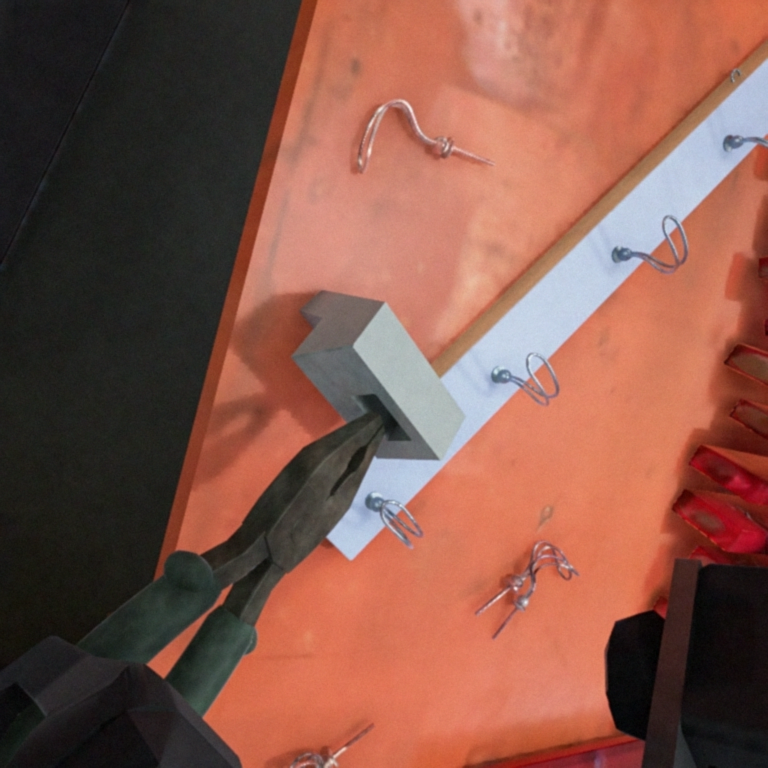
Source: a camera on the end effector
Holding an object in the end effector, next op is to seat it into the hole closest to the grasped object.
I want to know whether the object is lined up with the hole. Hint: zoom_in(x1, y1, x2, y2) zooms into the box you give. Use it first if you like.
zoom_in(200, 370, 460, 630)
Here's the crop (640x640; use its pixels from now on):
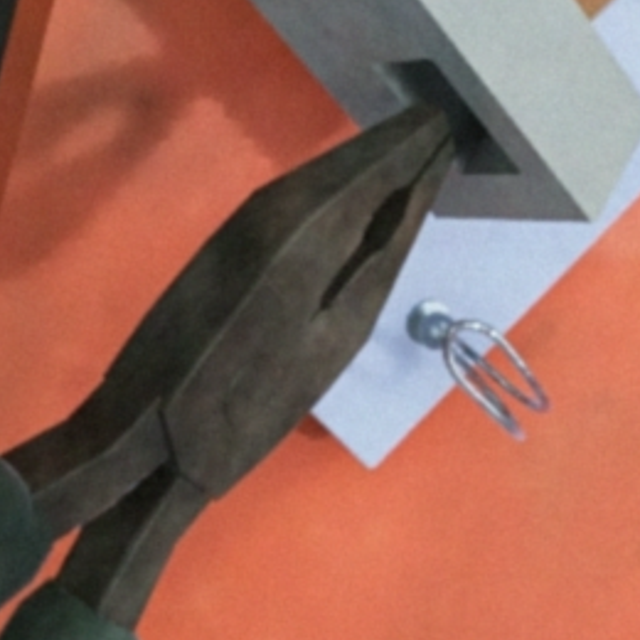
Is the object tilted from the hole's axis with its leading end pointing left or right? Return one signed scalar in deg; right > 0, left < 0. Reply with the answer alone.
8
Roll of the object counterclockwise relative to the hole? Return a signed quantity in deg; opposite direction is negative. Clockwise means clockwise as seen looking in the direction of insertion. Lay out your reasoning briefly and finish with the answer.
Across its leading end, its midline runs from (425, 120) to (453, 130)
Matched to the hole, that would run from (427, 125) to (451, 126)
So it's rolled about 21° clockwise
So: -21
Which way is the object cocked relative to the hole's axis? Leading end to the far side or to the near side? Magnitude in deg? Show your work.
If it were straight, the object would be seen about 61° from end-on
It's seen about 60° from end-on
Its rear end leans 61 - 60 = 1° to the near side, so its leading end points to the far side
So: far side, 1 deg
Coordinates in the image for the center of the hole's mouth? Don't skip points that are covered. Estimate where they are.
(446, 119)
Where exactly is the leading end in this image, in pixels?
(439, 125)
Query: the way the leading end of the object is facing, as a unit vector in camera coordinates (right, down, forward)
[0.57, -0.62, 0.54]
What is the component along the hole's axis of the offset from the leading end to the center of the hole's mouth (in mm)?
1.5 mm
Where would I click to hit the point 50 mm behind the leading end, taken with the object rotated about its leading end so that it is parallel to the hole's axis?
(229, 450)
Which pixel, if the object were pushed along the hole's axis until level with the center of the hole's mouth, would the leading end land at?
(444, 117)
